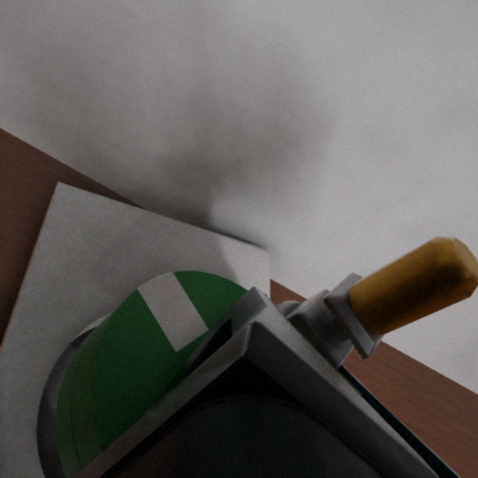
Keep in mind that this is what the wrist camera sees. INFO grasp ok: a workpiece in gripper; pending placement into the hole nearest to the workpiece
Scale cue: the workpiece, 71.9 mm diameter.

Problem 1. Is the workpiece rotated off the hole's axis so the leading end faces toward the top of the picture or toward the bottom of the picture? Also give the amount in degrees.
7° down
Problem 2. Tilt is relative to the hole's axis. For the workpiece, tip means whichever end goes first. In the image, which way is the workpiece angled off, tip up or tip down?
Tip down
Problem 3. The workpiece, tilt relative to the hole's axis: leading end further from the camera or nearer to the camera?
Nearer
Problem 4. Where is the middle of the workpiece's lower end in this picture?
(172, 405)
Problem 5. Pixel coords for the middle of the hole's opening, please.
(153, 406)
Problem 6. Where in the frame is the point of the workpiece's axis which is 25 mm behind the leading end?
(213, 385)
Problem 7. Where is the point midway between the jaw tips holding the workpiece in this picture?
(275, 332)
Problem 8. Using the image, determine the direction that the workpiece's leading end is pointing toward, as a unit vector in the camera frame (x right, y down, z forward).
[-0.61, 0.52, 0.60]
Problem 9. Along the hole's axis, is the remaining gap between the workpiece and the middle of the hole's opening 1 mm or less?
No
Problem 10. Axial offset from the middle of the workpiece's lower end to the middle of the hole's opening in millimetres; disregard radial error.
17 mm
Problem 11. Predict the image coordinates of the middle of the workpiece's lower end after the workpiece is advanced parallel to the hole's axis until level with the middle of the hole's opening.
(152, 410)
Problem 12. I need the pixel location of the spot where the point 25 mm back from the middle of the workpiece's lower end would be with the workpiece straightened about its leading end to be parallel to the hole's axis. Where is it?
(207, 397)
